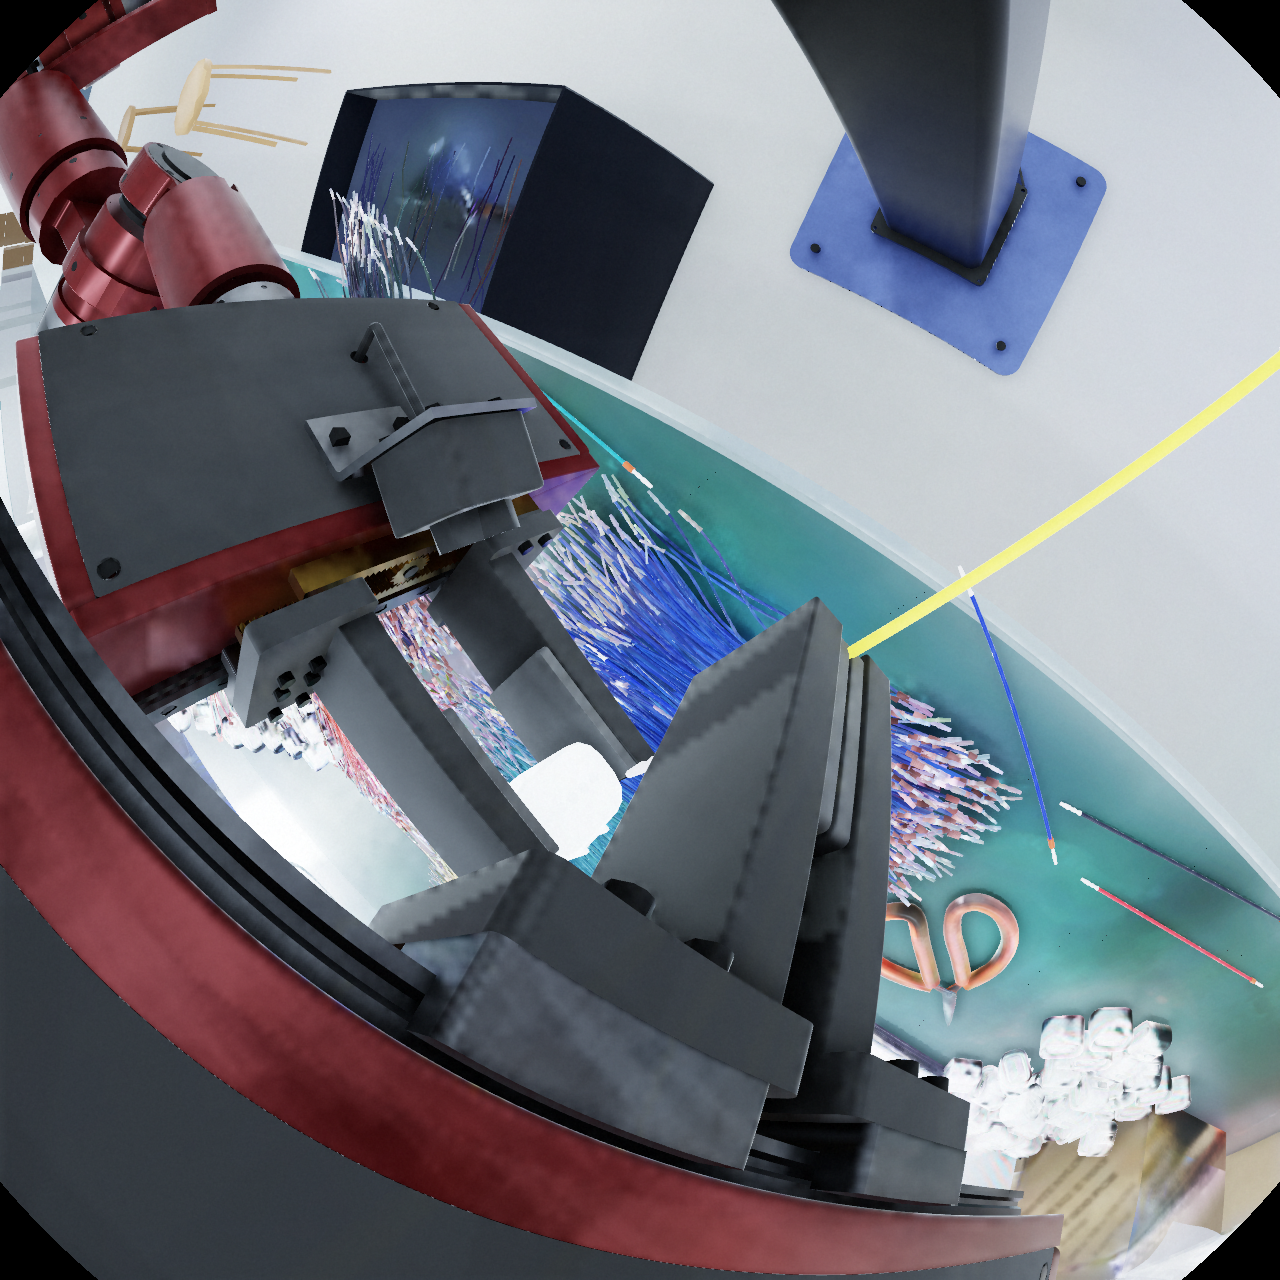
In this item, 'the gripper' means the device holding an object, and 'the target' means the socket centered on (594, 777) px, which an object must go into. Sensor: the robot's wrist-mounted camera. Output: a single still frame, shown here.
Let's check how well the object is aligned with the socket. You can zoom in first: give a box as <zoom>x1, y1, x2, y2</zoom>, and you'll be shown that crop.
<zoom>550, 760, 650, 860</zoom>
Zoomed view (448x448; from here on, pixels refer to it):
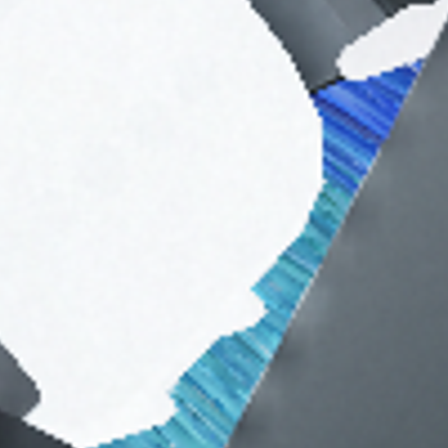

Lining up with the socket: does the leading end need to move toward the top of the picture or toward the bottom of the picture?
up

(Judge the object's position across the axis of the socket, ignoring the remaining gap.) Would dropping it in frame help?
No

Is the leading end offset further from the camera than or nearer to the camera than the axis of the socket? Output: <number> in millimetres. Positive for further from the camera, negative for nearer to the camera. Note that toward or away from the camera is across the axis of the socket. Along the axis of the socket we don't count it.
-2.1

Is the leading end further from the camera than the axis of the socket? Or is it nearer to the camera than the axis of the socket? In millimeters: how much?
nearer, 2.1 mm

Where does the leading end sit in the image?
(351, 65)

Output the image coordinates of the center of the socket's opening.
(198, 80)

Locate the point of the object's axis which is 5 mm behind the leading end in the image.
(417, 31)

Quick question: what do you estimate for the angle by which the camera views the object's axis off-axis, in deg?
43 deg

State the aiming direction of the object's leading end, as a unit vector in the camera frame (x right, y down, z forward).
[-0.62, 0.47, 0.63]

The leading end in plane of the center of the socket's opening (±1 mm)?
no

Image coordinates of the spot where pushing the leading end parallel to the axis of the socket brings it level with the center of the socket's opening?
(195, 141)

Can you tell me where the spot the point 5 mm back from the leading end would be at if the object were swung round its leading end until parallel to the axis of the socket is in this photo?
(418, 32)
